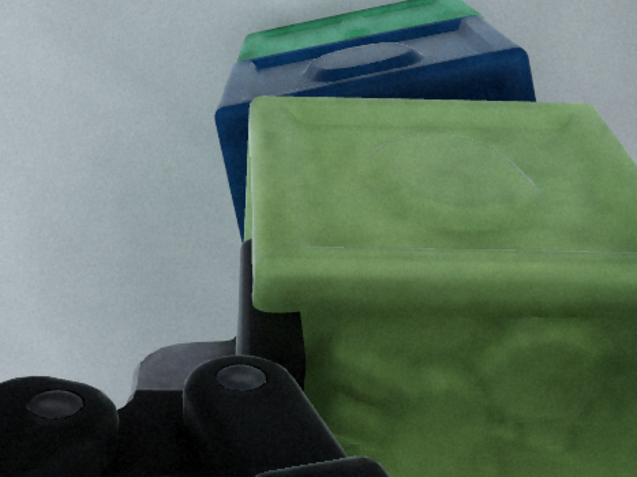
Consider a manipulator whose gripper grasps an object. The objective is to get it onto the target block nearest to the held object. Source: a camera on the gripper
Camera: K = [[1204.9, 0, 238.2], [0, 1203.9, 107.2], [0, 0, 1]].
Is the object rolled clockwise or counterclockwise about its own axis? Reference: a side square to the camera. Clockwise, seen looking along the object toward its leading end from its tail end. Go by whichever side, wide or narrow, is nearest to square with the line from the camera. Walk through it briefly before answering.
Across its leading end, its midline runs from (242, 244) to (572, 251)
Square to the camera, that would run from (248, 289) to (571, 205)
So it's rolled about 18° clockwise
Final answer: Clockwise

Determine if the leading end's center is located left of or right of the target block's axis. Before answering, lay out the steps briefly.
Leading end at (407, 247), target block at (398, 232)
Gap along the axis ≈ 8.6 mm
Pushed straight on, it lands at (403, 232)
Its miss has a component of 4.8 px right
Scale that way ≈ 5.85 px/mm
Offset = 4.8 / 5.85 = 0.8 mm
Final answer: Right

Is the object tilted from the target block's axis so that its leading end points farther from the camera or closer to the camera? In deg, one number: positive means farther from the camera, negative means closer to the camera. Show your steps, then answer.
If it were straight, the object would be seen about 18° from end-on
It's seen about 30° from end-on
Its tail end leans 30 - 18 = 12° farther from the camera, so its leading end points closer to the camera
Final answer: -12

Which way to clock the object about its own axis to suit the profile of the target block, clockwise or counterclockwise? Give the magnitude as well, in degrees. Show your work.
Across its leading end, its midline runs from (242, 244) to (572, 251)
Matched to the target block, that would run from (245, 278) to (572, 216)
So it's rolled about 14° clockwise
Final answer: Counterclockwise, 14°

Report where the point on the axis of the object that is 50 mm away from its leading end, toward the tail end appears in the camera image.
(461, 440)

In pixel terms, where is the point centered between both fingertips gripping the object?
(440, 298)

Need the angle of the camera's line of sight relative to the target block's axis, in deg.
17°

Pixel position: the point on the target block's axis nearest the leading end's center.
(402, 247)
